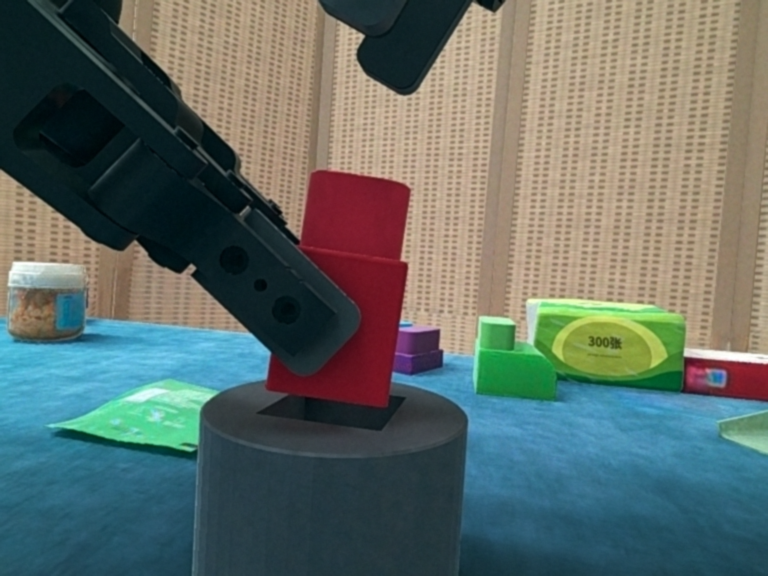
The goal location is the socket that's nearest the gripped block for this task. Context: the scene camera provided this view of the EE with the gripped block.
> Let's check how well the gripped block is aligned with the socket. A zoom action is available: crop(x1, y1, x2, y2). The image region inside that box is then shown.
crop(150, 100, 530, 480)
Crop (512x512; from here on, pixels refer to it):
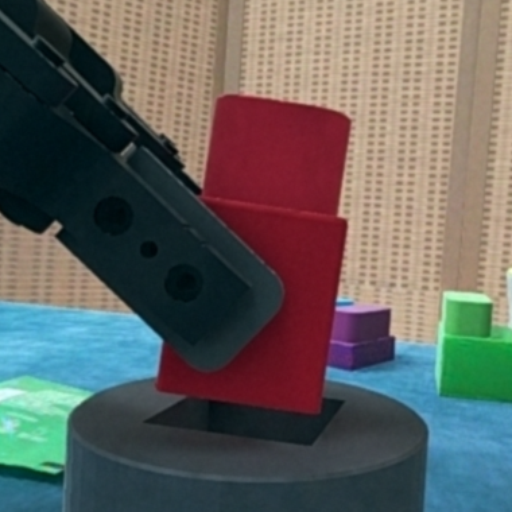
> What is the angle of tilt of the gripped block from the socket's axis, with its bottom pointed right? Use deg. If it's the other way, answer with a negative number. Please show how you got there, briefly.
Bottom at (245, 384)
50 mm back along its center line: (279, 151)
If it were straight, that would be at (258, 148)
The difference has a component of 21.7 px right
At about 4.76 px/mm, that's 21.7 / 4.76 = 4.6 mm
Its top leans asin(4.6 / 50) = 5° that way, so its bottom points left
So: -5
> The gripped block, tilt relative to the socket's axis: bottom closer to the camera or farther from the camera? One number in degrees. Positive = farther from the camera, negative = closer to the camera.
-1
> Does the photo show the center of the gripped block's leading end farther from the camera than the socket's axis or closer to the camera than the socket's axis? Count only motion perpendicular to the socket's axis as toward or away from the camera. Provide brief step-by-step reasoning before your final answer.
Bottom at (245, 384), socket at (253, 410)
Gap along the axis ≈ 6.2 mm
Pushed straight in, it lands at (243, 414)
Its miss has a component of 3.8 px closer to the camera
Scale that way ≈ 1.34 px/mm
Offset = 3.8 / 1.34 = 2.8 mm
So: closer
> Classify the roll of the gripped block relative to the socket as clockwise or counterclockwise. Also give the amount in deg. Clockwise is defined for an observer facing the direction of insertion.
counterclockwise, 14°
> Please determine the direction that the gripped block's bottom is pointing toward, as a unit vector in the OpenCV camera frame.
[-0.15, 0.99, 0.01]
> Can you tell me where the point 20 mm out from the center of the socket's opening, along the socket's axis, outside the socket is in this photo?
(258, 319)
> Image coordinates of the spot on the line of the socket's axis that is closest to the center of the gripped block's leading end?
(254, 382)
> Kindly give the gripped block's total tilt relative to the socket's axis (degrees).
5°
